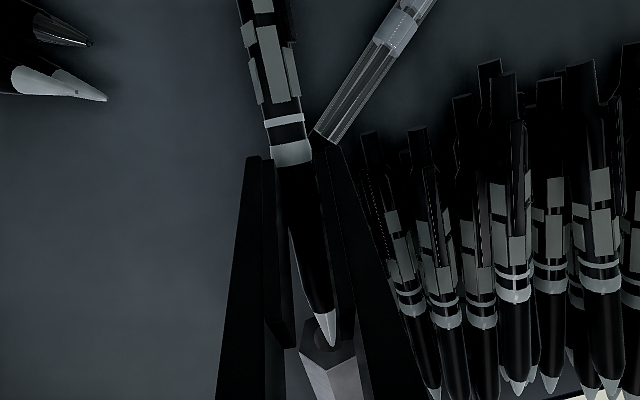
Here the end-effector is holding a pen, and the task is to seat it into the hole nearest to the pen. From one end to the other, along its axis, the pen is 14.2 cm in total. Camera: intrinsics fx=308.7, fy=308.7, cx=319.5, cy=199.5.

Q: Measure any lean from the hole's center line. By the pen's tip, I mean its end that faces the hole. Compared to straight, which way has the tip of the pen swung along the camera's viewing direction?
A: Toward the camera
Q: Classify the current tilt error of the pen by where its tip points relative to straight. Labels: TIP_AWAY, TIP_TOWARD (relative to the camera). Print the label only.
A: TIP_TOWARD
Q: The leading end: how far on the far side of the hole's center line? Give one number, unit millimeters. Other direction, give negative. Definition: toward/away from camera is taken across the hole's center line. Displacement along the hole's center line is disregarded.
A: -5
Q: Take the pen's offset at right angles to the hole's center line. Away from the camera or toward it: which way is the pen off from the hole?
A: toward
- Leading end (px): (332, 345)
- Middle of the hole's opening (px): (330, 336)
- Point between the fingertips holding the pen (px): (298, 182)
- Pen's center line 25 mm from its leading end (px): (318, 278)
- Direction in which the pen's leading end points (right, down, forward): [0.19, 0.95, 0.23]
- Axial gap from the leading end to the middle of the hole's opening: 2 mm
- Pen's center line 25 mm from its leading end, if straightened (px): (319, 297)
